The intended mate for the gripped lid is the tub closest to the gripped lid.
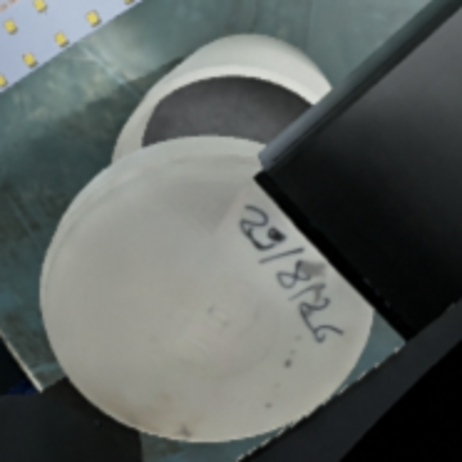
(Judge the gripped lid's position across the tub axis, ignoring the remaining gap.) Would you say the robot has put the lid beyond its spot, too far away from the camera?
Yes
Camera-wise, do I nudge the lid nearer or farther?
nearer
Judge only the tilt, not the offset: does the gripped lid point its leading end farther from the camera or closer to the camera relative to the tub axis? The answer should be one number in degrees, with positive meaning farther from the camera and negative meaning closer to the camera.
-2
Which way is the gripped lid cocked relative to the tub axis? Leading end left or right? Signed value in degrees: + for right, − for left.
-9
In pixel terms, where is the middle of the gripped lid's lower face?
(207, 283)
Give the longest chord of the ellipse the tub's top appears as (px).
252
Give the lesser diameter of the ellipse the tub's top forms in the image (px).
237
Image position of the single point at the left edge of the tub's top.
(110, 163)
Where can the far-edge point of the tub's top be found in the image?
(208, 301)
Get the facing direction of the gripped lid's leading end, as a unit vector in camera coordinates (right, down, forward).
[-0.07, -0.23, 0.97]
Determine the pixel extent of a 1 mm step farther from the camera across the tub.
4.5
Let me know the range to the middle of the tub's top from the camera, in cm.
13.2 cm
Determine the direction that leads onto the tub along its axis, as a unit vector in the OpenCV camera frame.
[0.07, -0.17, 0.98]
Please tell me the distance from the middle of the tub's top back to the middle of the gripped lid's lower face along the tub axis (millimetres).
11.6
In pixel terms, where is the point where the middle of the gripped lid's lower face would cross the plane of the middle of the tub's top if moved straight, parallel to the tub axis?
(213, 258)
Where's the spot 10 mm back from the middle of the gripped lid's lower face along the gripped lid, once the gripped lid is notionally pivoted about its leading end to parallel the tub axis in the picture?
(201, 307)
